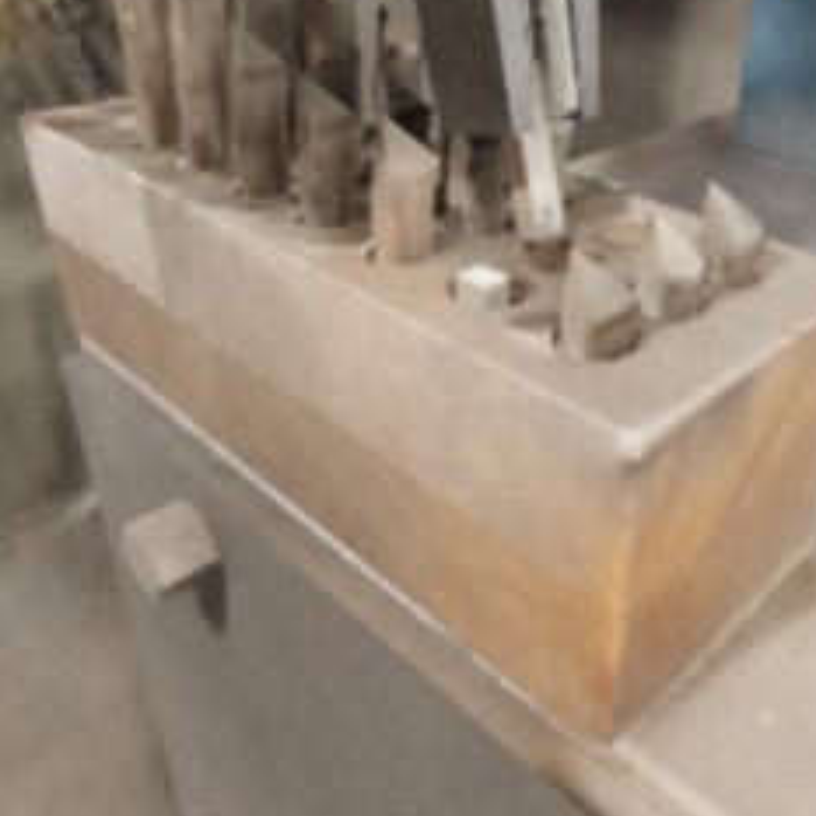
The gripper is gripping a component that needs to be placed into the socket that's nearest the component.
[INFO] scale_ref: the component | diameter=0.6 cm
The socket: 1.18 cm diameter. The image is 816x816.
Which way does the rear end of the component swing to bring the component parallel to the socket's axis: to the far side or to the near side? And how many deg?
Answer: 12 degrees to the near side
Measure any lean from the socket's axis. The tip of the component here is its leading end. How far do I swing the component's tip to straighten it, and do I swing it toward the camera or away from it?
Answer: 12°, away from the camera
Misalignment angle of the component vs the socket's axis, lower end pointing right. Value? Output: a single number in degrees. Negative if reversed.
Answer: 12
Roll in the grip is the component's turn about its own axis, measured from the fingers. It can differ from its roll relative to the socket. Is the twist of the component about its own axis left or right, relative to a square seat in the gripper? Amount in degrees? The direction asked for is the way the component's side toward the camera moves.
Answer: Hard to tell from this view: somewhere between 30 degrees left and 14 degrees right. I'd look again from closer, or from another side.
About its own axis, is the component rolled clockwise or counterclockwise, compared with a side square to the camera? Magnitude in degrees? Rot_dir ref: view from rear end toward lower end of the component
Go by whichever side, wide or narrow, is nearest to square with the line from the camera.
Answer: Hard to tell from this view: somewhere between 2 degrees counterclockwise and 46 degrees counterclockwise. I'd look again from closer, or from another side.
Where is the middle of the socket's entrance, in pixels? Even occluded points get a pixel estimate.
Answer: [563, 257]
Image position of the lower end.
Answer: [544, 236]
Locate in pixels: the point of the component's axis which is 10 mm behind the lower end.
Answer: [533, 174]
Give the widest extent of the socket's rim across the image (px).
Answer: 73
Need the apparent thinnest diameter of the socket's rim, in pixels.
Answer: 30
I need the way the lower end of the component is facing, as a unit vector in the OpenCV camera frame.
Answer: [0.18, 0.94, 0.28]
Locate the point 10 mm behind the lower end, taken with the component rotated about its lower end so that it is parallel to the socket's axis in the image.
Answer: [546, 176]
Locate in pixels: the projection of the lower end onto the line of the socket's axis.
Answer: [564, 236]
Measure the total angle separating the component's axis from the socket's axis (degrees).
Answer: 17
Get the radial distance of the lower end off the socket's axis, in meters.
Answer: 0.0031
